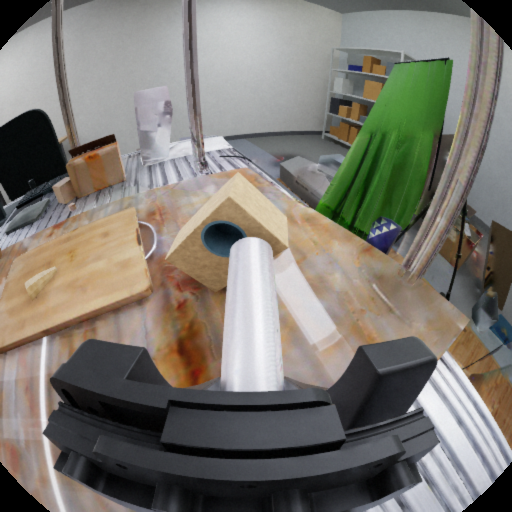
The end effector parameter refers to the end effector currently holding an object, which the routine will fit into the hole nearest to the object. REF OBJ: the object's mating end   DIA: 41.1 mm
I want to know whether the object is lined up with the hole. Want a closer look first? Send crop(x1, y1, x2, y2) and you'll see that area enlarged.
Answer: crop(110, 210, 380, 480)
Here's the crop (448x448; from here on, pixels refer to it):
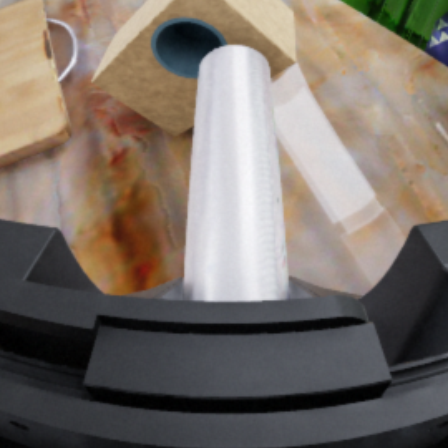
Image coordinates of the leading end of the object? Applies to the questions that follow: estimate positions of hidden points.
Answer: (234, 70)
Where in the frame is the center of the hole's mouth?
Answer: (189, 50)
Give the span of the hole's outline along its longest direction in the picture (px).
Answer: 69 px
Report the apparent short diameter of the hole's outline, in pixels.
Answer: 52 px
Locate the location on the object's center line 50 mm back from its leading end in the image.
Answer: (234, 141)
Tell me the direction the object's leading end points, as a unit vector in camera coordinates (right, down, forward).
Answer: [-0.02, -0.71, 0.71]
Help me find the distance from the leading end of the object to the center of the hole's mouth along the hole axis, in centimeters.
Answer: 1.20 cm
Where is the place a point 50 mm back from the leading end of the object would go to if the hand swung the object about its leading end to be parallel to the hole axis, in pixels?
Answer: (225, 140)
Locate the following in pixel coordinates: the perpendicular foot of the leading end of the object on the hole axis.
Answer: (185, 63)
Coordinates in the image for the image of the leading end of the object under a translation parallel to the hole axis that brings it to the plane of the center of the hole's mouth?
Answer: (236, 57)
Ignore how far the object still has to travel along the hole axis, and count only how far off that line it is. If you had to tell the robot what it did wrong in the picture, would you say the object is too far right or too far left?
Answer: I'd say it's too far right.
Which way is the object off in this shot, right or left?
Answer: It's off to the right.
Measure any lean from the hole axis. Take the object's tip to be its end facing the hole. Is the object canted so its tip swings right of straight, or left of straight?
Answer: Left
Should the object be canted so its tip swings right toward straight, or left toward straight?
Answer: Right
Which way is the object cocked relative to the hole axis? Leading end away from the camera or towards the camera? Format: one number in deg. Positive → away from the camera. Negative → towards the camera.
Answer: 0
